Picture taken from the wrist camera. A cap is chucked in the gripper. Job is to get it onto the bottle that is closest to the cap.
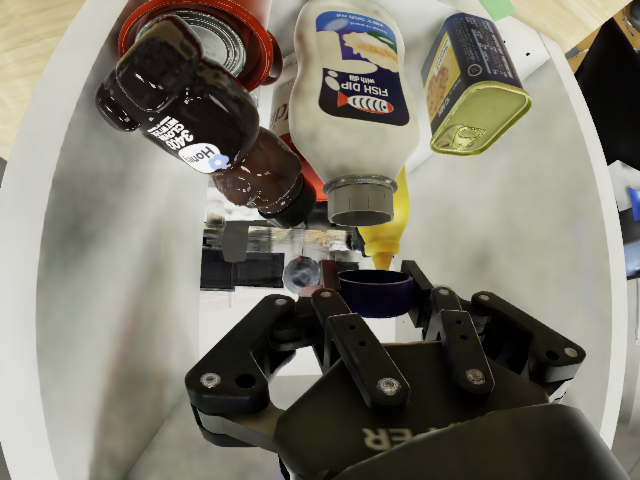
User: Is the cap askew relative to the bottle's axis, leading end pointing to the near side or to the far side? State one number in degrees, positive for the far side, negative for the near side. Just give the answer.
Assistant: -15
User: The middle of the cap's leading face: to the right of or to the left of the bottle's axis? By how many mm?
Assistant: right, 5.9 mm
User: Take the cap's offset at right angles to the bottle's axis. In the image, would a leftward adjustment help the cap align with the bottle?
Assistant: Yes
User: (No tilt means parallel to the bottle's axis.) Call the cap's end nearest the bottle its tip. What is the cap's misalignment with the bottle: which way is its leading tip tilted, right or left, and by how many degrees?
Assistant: Right, 3 degrees
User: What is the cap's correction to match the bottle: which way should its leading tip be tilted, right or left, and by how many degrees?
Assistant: Left, 3 degrees
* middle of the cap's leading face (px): (373, 275)
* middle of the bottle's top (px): (361, 219)
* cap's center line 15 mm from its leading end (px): (372, 303)
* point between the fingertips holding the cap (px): (367, 275)
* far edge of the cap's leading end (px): (373, 268)
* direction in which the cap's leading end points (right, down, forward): [0.02, -1.00, -0.08]
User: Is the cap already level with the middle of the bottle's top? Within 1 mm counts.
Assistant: no
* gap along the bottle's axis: 29.4 mm
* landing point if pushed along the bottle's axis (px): (372, 219)
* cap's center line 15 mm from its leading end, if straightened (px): (373, 304)
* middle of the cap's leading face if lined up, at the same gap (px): (362, 275)
